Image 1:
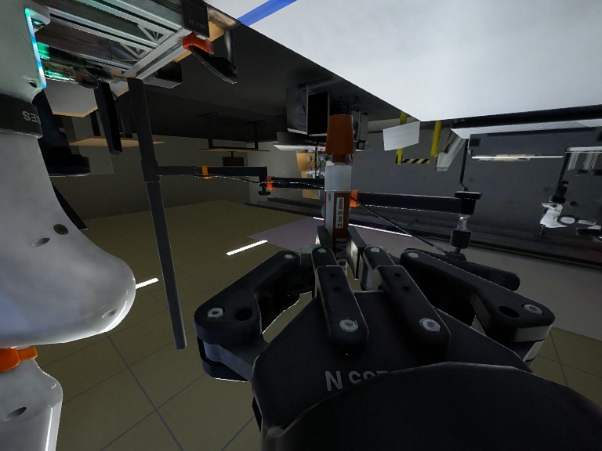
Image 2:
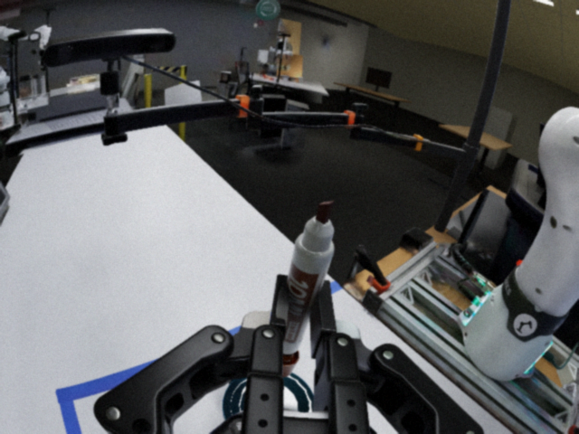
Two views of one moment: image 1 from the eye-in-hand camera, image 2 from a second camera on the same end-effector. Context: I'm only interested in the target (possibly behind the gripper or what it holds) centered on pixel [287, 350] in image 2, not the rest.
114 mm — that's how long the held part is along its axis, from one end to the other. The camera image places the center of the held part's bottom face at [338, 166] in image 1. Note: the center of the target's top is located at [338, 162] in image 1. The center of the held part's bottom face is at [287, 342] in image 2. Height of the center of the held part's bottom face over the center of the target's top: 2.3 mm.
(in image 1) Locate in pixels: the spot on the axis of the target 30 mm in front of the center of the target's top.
[337, 207]

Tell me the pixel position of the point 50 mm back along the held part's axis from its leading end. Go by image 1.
[335, 237]

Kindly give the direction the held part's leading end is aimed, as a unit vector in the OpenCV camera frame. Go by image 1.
[0.01, -0.98, -0.18]

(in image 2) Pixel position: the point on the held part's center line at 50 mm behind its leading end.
[299, 300]

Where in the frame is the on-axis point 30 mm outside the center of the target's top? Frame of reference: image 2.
[293, 324]

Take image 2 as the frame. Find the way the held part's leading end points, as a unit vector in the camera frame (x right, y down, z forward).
[-0.14, 0.79, 0.60]

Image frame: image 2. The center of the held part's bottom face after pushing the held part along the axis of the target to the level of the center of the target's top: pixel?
[286, 344]

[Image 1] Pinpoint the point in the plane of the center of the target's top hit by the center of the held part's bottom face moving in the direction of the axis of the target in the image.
[338, 162]

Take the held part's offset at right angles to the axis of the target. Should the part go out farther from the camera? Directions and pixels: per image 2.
No

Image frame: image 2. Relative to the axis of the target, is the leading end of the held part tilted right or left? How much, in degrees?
Left, 2°

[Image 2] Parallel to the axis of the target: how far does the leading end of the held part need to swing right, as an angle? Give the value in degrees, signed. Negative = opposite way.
+2

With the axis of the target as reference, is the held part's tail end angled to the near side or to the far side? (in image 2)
Near side
